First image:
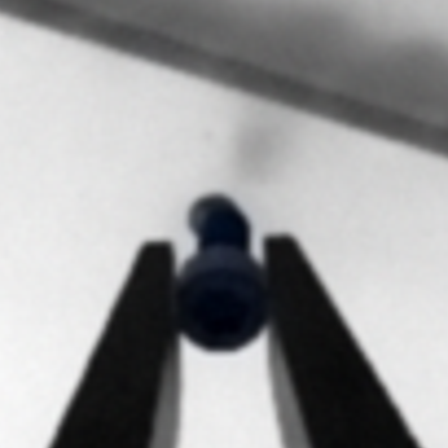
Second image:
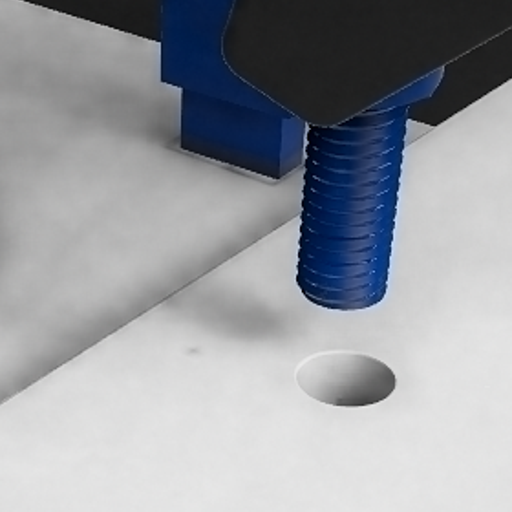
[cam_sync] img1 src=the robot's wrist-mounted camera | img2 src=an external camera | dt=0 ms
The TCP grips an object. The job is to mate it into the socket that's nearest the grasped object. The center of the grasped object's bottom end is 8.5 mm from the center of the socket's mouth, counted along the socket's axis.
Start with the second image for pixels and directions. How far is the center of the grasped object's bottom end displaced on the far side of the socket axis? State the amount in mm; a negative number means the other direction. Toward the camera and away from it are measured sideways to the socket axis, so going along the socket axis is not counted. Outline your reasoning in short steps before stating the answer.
The second image: leading end at (340, 286), socket at (345, 377)
The first image: leading end at (225, 229), socket at (214, 219)
Let g be the gap along the axis, d the offset away from the second image's camera, and s the offset to the right in the second image
s ≈ -1.4 mm
In the second image it looks 8.2 mm out along the axis: 0.83 g + 0.56 d = 8.2
In the first image it looks 1.7 mm across the axis (right is positive): 0.97 d + 0.25 s = 1.7
Solving: g = 8.5 mm, d = 2.1 mm
Final answer: 2.1
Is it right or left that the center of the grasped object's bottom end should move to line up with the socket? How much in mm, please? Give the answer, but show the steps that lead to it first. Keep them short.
Leading end at (340, 286), socket at (345, 377)
Gap along the axis ≈ 8.5 mm
Pushed straight in, it lands at (332, 363)
Its miss has a component of 15.0 px left
Scale that way ≈ 10.77 px/mm
Offset = 15.0 / 10.77 = 1.4 mm
Final answer: Right, 1.4 mm
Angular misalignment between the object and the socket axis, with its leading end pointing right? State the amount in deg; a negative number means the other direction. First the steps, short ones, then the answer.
Leading end at (340, 286)
10 mm back along its center line: (350, 188)
If it were straight, that would be at (352, 187)
The difference has a component of 1.3 px left
At about 11.7 px/mm, that's 1.3 / 11.7 = 0.1 mm
Its tail end leans asin(0.1 / 10) = 1° that way, so its leading end points right
Final answer: 1
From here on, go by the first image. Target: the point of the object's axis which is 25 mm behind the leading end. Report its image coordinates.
(221, 300)
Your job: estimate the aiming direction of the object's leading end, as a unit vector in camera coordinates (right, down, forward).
[0.04, -0.40, 0.91]
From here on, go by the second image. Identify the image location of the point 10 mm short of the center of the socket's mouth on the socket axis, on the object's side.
(356, 285)
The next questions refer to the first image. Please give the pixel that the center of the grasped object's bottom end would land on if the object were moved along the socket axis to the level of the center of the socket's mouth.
(225, 209)
